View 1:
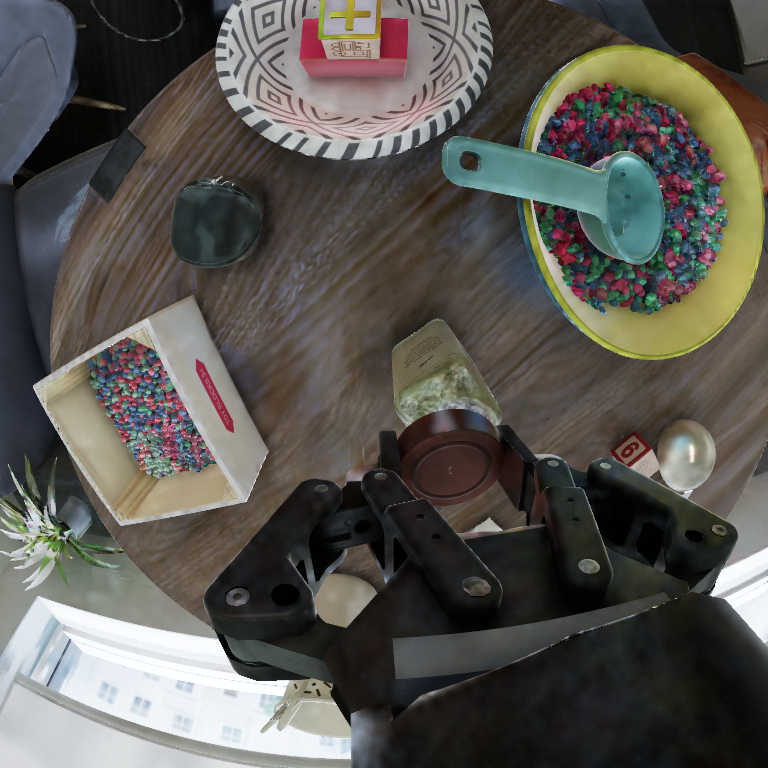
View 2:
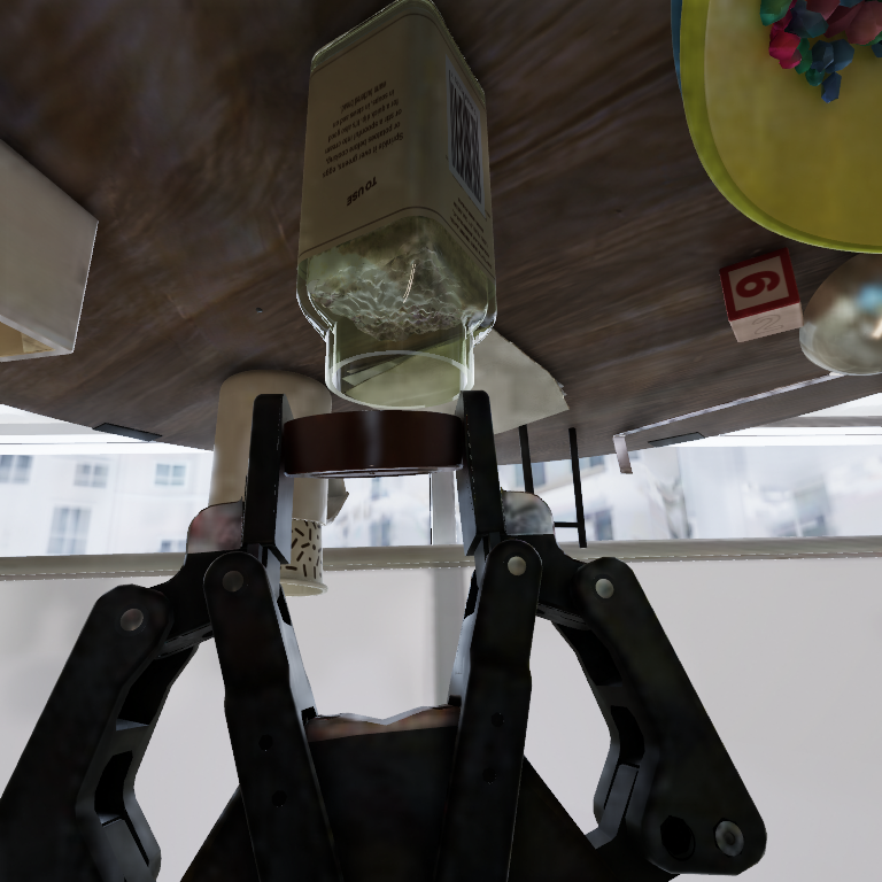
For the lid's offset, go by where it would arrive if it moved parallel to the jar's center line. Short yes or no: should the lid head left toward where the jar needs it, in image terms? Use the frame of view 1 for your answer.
No

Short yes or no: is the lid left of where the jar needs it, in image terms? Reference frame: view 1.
Yes

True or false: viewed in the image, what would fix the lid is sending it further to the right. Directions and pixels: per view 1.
True

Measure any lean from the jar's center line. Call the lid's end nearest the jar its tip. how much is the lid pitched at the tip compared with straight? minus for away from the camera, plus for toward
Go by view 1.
+11°
